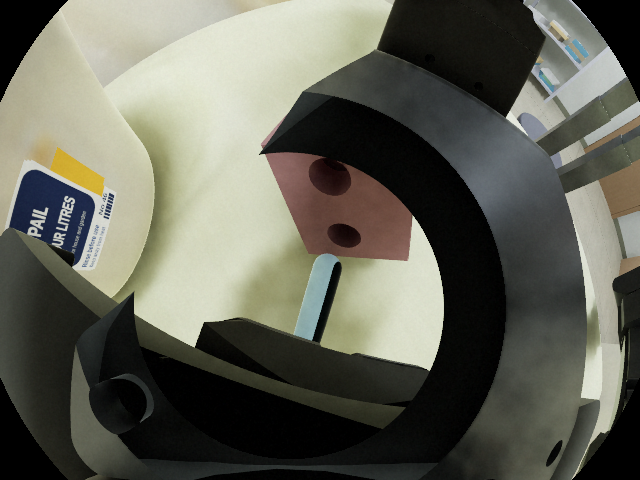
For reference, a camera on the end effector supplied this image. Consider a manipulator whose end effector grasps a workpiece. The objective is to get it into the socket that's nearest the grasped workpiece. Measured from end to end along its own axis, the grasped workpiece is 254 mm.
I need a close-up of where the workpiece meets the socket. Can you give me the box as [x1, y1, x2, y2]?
[270, 200, 410, 340]
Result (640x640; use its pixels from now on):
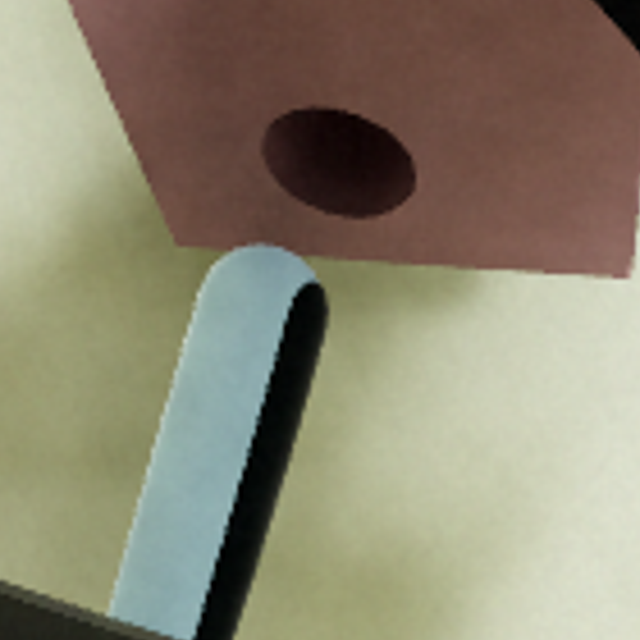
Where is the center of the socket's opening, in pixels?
x=338, y=165
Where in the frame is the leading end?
x=279, y=254
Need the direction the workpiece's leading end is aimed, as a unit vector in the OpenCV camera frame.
[0.28, -0.84, 0.46]
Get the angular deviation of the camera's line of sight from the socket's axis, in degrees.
52
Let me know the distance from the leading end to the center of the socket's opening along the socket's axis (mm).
8
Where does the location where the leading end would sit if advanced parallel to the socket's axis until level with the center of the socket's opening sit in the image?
x=294, y=197
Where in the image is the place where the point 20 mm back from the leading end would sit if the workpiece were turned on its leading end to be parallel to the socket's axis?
x=231, y=424
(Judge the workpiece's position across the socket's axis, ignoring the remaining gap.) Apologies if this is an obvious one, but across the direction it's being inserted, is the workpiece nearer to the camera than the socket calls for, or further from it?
further
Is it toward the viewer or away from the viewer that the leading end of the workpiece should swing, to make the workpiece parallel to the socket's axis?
Away
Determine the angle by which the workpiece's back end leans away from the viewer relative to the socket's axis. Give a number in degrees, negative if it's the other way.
8
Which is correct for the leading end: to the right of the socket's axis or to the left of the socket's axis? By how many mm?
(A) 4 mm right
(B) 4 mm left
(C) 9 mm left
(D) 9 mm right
B
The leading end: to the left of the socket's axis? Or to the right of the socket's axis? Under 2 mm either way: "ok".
Left
